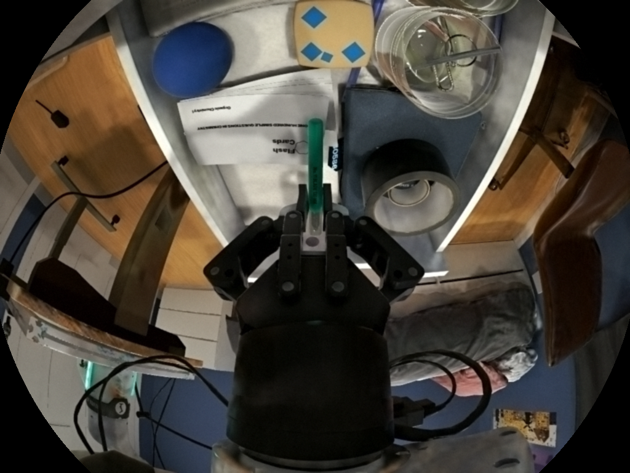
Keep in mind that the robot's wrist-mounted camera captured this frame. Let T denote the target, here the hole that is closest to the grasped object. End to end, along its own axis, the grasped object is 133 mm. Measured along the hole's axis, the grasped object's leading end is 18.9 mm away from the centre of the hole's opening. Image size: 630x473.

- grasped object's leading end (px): (315, 234)
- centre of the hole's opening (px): (312, 241)
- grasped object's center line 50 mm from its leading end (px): (315, 203)
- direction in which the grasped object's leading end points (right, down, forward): [0.00, 0.55, 0.84]
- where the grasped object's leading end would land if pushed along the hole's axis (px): (315, 244)
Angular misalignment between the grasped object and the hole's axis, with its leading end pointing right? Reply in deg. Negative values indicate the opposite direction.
0
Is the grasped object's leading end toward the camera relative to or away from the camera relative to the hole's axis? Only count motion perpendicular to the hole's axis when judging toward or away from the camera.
toward
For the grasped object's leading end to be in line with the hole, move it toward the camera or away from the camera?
away
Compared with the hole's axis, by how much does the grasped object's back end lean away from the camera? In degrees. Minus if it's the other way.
-1
